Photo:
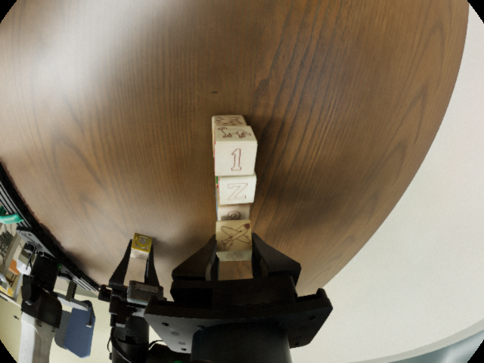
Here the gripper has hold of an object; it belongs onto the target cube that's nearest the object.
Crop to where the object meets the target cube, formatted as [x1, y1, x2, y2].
[190, 170, 290, 270]
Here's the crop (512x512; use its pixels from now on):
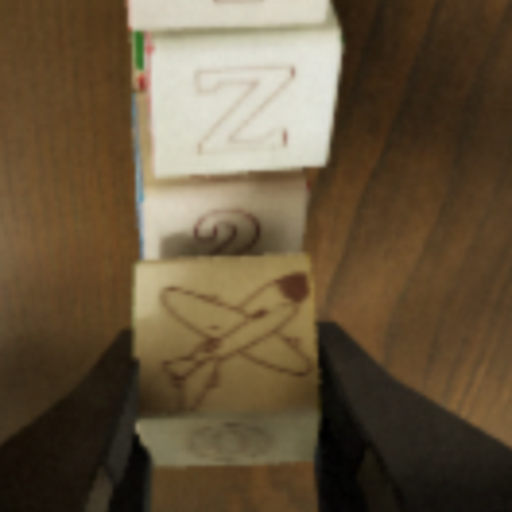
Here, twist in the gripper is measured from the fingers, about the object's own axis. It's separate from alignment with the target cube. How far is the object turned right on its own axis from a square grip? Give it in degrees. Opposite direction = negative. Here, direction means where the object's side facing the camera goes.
-1
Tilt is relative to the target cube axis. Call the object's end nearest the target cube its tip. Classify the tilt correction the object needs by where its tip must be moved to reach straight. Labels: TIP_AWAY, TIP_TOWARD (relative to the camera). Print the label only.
TIP_AWAY
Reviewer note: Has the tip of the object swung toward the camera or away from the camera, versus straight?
The tip has swung 10° toward the camera.
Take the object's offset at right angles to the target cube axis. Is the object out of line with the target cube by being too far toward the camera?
No
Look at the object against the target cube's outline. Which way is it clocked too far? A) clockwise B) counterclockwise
B
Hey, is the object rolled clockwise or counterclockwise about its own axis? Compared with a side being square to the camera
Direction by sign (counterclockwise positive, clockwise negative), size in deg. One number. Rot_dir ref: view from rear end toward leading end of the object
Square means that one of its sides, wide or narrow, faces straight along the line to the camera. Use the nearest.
2
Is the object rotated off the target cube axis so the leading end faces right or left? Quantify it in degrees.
6 degrees right
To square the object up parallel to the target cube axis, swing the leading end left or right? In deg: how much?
6 degrees left
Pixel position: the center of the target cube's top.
(224, 248)
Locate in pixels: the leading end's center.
(225, 290)
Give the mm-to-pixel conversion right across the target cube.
5.4
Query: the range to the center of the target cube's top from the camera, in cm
19.0 cm
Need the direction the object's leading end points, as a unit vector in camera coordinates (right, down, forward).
[-0.04, -0.77, 0.64]
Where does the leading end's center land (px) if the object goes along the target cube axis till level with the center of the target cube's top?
(222, 269)
